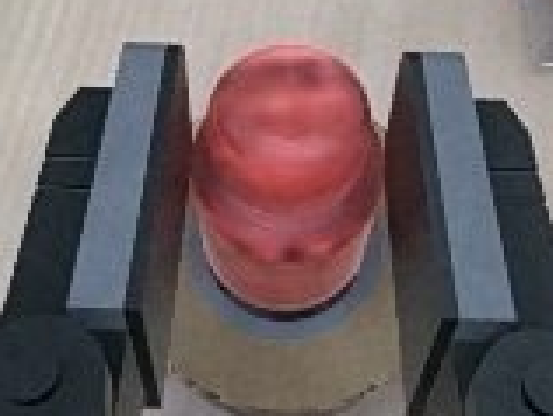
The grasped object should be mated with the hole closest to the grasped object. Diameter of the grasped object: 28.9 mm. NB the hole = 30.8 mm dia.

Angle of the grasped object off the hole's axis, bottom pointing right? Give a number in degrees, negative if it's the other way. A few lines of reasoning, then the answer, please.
Bottom at (284, 232)
50 mm back along its center line: (289, 114)
If it were straight, that would be at (287, 116)
The difference has a component of 2.3 px right
At about 8.17 px/mm, that's 2.3 / 8.17 = 0.3 mm
Its top leans asin(0.3 / 50) = 0° that way
Answer: 0
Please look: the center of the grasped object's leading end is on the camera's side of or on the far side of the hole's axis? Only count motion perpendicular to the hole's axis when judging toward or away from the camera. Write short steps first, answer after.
Bottom at (284, 232), hole at (285, 242)
Gap along the axis ≈ 12.9 mm
Pushed straight in, it lands at (284, 251)
Its miss has a component of 8.4 px towards the camera
Scale that way ≈ 4.97 px/mm
Offset = 8.4 / 4.97 = 1.7 mm
Answer: Camera's side
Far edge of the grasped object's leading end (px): (286, 157)
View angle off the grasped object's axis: 17 deg
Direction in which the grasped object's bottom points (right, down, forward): [0.00, 0.35, 0.94]
